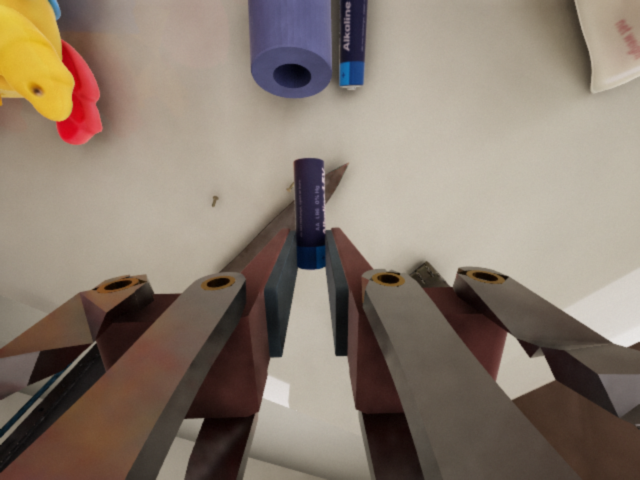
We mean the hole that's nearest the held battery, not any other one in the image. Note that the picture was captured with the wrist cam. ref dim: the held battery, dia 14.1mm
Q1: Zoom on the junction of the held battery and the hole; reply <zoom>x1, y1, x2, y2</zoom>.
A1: <zoom>150, 0, 490, 340</zoom>
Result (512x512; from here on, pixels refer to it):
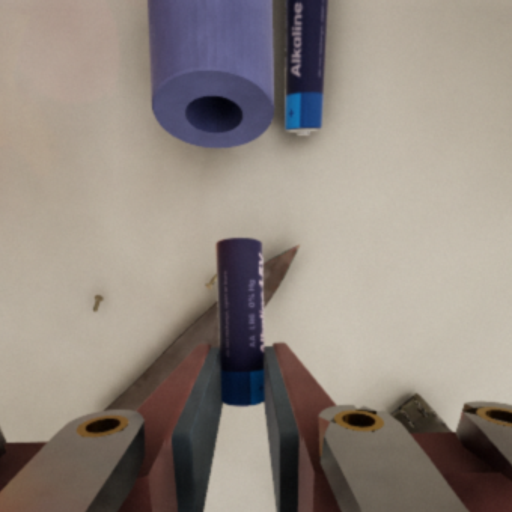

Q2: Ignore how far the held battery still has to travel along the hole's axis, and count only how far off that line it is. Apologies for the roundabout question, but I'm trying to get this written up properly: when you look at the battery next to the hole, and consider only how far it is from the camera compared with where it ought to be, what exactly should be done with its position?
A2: Move it closer to the camera

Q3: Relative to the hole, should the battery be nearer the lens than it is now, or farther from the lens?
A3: Nearer

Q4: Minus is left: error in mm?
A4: 6.3 mm

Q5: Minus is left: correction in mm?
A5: -6.3 mm

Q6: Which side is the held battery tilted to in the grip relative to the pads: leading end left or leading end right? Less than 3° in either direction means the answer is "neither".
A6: neither
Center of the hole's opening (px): (214, 115)
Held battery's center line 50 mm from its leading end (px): (243, 404)

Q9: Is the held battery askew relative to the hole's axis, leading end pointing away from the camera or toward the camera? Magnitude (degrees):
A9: Toward, 4°

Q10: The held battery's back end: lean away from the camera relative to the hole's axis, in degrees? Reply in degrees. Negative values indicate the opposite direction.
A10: 4
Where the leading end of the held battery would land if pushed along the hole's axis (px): (236, 119)
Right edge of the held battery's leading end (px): (262, 242)

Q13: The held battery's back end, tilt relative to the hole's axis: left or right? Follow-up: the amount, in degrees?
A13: 0°
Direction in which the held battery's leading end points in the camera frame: [-0.02, -0.99, -0.13]
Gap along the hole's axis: 35.5 mm
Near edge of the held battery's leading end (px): (239, 237)
